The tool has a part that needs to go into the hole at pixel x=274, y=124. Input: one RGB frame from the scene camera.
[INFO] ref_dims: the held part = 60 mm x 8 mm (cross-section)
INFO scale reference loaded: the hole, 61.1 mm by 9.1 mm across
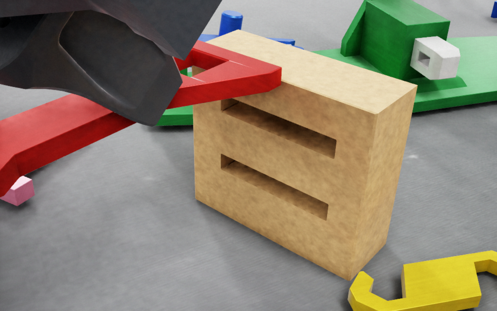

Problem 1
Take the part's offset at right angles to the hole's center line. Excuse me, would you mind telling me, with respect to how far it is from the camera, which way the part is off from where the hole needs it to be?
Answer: Too far from the camera
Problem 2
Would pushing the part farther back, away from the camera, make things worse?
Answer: Yes
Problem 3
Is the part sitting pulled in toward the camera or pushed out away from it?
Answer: Pushed out away from the camera, 5.3 mm.
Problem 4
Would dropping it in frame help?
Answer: Yes
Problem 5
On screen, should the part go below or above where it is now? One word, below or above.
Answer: below
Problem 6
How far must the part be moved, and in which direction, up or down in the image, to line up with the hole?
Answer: 34.9 mm down
